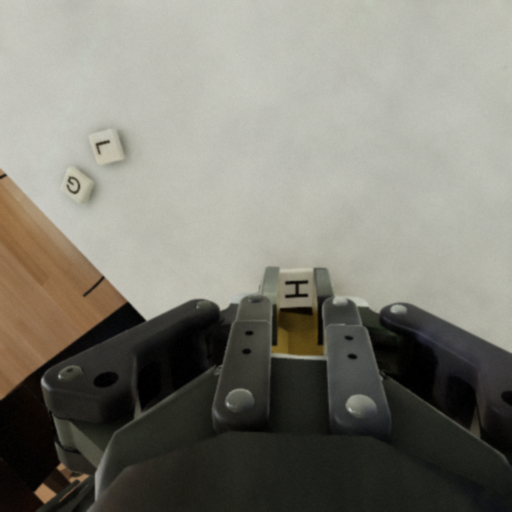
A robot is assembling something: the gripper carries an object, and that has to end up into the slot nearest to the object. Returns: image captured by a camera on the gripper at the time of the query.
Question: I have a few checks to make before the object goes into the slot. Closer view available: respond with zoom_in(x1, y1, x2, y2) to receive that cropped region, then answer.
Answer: zoom_in(240, 240, 340, 340)
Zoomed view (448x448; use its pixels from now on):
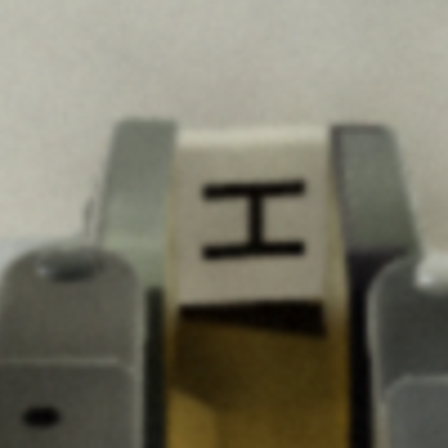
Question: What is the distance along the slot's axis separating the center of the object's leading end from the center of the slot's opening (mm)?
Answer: 0.5 mm
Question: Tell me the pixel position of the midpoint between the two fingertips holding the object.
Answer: (256, 191)
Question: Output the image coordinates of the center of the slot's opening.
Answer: (258, 311)
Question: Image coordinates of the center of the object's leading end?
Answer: (252, 294)
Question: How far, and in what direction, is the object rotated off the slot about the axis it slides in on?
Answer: 19.8 degrees counterclockwise
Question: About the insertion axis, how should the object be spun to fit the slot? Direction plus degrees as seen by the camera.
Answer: CW 19.8°
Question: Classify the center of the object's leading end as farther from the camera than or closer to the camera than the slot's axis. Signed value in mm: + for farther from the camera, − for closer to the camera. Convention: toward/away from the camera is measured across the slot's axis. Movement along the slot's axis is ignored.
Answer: +3.0
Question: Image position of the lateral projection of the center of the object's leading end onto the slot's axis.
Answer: (258, 307)
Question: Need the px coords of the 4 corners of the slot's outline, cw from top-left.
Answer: (171, 284), (360, 309), (351, 340), (155, 313)
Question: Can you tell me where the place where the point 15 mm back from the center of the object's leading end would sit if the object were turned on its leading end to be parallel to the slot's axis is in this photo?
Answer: (256, 168)
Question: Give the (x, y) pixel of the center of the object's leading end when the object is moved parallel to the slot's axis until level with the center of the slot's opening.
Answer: (252, 297)
